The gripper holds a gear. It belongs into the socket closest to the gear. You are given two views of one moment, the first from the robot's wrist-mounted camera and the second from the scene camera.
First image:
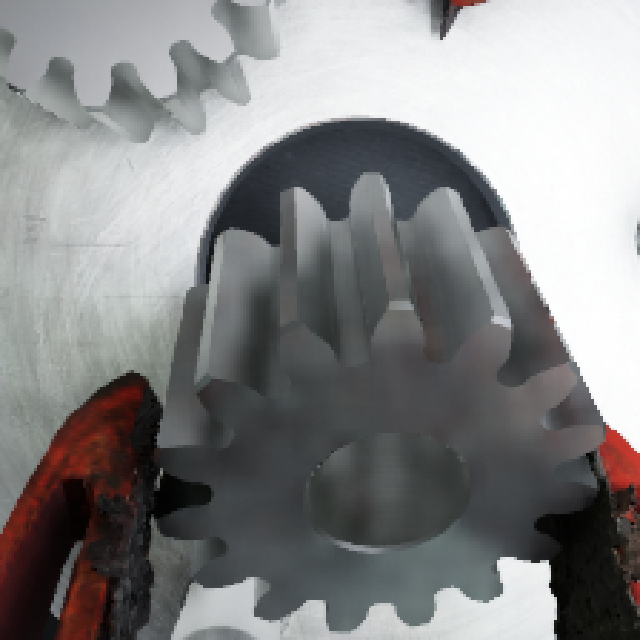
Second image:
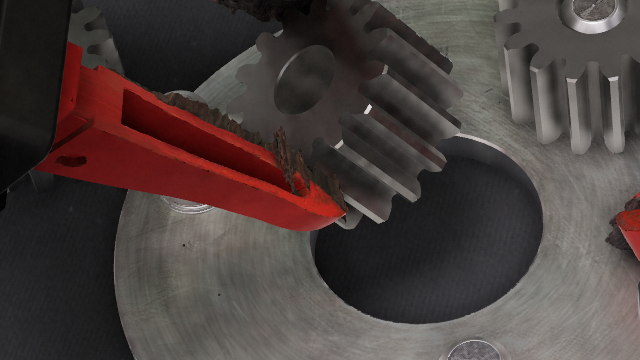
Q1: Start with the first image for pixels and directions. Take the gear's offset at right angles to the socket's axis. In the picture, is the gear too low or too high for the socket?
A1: It's too low in the picture.

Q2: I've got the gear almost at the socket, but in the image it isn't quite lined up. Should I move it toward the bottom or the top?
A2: top

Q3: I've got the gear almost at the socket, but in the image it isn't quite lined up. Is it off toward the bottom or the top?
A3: bottom

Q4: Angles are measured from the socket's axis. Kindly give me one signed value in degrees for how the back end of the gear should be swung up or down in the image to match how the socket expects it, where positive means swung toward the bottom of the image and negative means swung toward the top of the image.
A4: -31°

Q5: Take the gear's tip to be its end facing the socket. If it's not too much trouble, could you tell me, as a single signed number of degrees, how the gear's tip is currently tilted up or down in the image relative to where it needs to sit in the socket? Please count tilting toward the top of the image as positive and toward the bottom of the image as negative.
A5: +31°

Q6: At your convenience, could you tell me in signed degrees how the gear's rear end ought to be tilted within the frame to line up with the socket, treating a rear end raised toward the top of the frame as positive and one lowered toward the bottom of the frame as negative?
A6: +31°

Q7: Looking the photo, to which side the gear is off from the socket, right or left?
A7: Left
